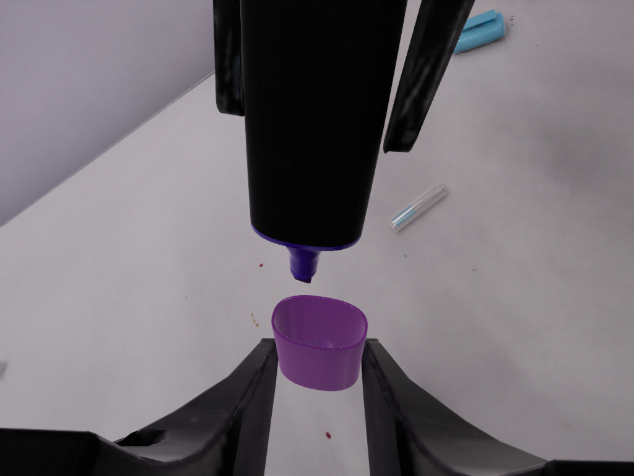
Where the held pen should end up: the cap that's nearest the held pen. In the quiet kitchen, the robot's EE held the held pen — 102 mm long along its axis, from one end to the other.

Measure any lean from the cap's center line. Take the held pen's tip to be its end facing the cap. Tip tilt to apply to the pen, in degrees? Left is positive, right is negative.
-4°
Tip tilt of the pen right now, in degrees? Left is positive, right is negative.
+4°
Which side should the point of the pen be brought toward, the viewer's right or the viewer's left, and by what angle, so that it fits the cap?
The viewer's right, 4°
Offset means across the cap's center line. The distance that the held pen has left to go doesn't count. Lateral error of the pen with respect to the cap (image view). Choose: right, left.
Left
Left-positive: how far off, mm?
4.4 mm
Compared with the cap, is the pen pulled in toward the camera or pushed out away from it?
Pushed out
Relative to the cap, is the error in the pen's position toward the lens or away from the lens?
Away from the lens
